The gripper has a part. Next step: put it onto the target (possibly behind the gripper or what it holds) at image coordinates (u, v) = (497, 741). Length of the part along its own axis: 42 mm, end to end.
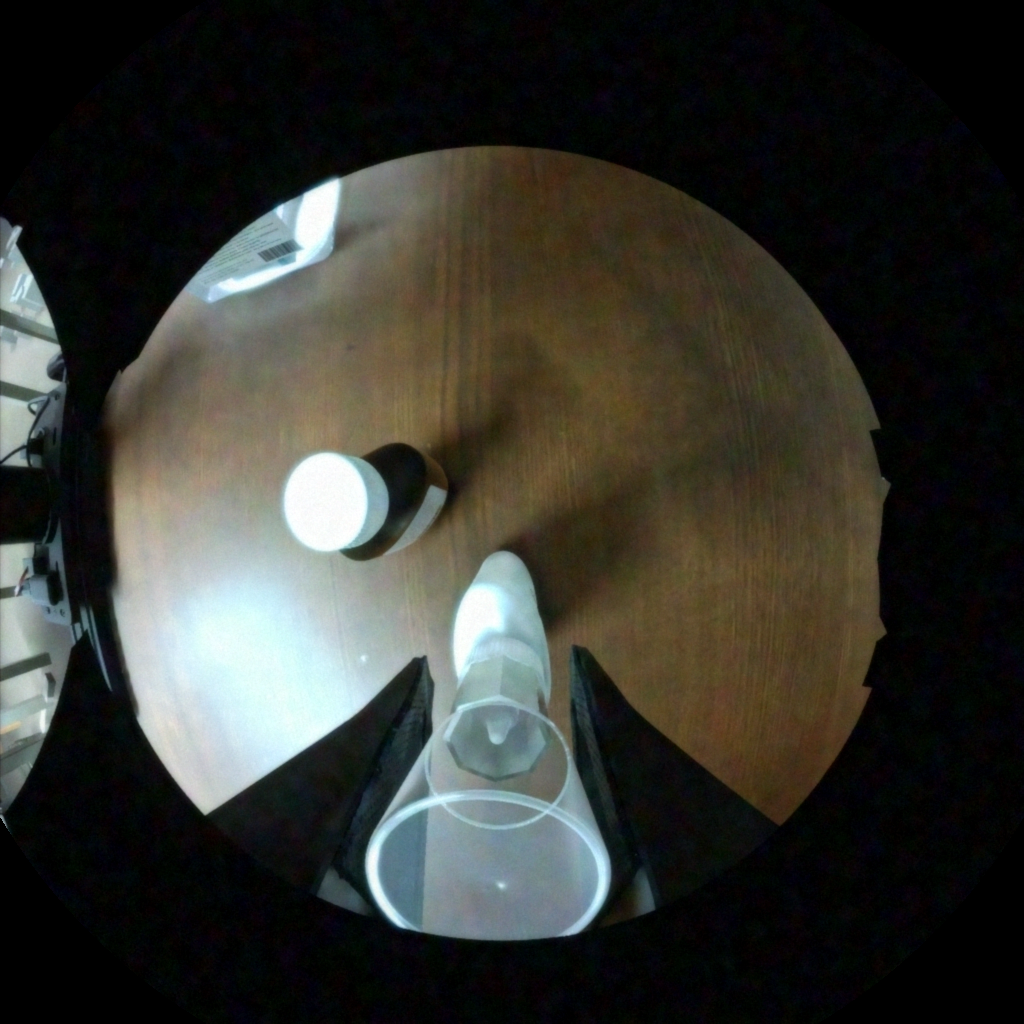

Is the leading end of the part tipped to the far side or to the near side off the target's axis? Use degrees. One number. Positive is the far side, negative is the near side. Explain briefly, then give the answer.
If it were straight, the part would be seen about 37° from end-on
It's seen about 23° from end-on
Its back end leans 37 - 23 = 14° to the near side, so its leading end points to the far side
=> 14
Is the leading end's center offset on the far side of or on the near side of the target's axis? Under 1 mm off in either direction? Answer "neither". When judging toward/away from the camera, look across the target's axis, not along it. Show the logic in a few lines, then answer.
Leading end at (497, 768), target at (497, 741)
Gap along the axis ≈ 11.6 mm
Pushed straight on, it lands at (499, 740)
Its miss has a component of 1.3 px to the near side
Scale that way ≈ 3.41 px/mm
Offset = 1.3 / 3.41 = 0.4 mm
=> neither
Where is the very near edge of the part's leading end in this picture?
(502, 700)
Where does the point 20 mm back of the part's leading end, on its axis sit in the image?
(493, 812)
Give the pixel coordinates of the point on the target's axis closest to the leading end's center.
(494, 769)
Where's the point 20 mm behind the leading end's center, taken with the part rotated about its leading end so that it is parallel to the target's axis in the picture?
(493, 832)
